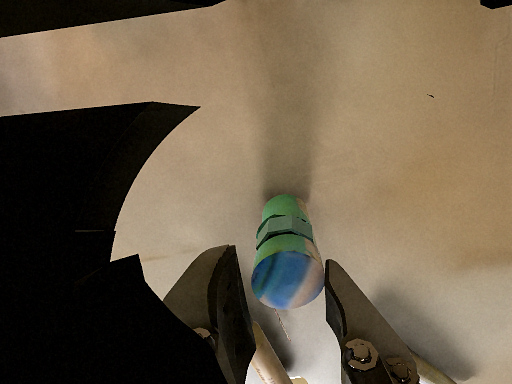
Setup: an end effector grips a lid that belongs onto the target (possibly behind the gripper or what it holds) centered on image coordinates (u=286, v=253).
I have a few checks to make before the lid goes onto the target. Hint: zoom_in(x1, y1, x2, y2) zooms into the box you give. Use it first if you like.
zoom_in(210, 200, 340, 330)
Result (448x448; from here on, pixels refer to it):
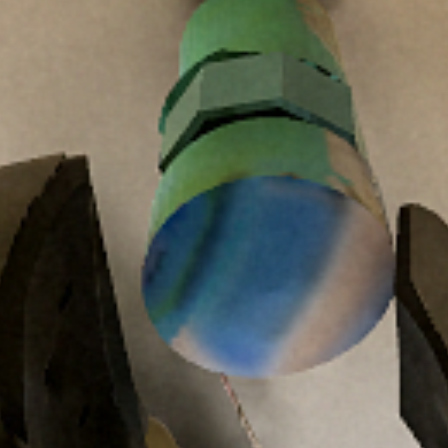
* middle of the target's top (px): [263, 184]
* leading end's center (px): [265, 218]
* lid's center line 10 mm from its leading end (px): [263, 268]
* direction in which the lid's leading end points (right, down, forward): [0.11, -0.42, 0.90]
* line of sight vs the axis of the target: 41 degrees
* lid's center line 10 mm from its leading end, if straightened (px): [263, 274]
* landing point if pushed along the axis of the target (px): [265, 209]

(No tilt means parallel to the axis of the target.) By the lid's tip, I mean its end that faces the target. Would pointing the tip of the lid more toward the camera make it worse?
No

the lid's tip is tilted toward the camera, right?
no

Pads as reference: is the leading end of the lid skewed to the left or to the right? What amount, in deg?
right, 1 degree

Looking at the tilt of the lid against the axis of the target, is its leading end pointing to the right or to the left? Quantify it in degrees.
0 degrees

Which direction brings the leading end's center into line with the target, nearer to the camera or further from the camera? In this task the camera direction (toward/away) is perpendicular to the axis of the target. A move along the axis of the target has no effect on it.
nearer

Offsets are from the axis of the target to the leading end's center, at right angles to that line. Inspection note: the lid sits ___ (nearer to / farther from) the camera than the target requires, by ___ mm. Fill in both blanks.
Farther from, 4 mm
